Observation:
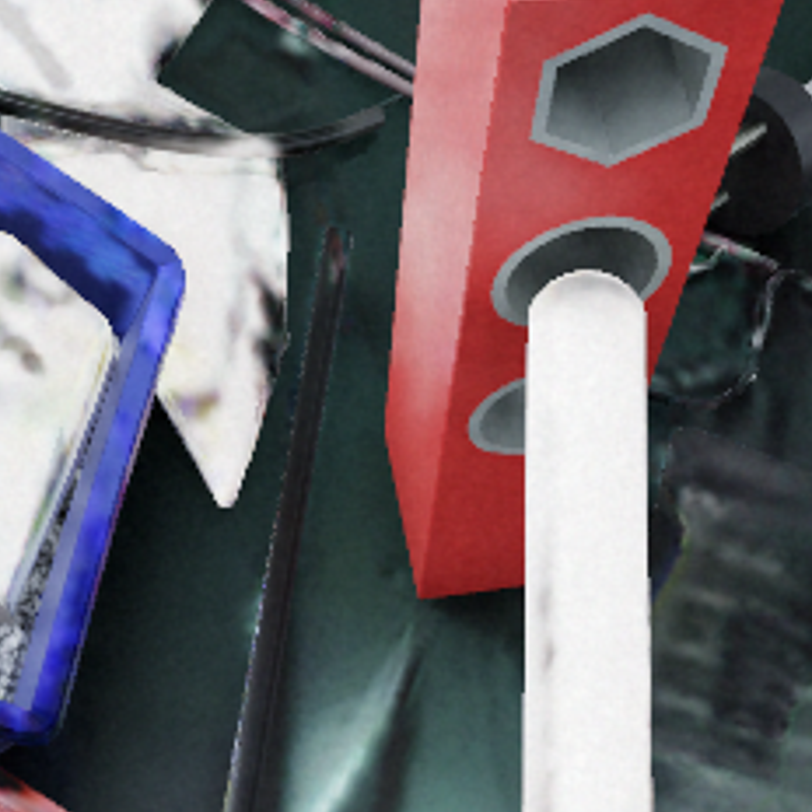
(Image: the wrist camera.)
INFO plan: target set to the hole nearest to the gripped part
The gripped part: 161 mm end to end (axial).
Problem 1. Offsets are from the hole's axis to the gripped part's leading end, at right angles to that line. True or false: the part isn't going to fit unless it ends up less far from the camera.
True
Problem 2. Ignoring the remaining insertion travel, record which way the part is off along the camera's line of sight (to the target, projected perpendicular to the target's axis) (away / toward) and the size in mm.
Away, 2 mm
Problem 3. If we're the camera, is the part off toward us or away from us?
away from us
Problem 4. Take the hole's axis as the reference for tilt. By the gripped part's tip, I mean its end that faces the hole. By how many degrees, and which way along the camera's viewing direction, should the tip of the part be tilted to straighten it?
6° toward the camera
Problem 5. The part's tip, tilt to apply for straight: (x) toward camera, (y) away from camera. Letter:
x
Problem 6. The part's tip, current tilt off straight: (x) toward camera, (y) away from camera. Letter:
y
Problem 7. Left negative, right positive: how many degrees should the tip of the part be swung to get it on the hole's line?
-11°
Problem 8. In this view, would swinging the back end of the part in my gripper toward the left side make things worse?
Yes
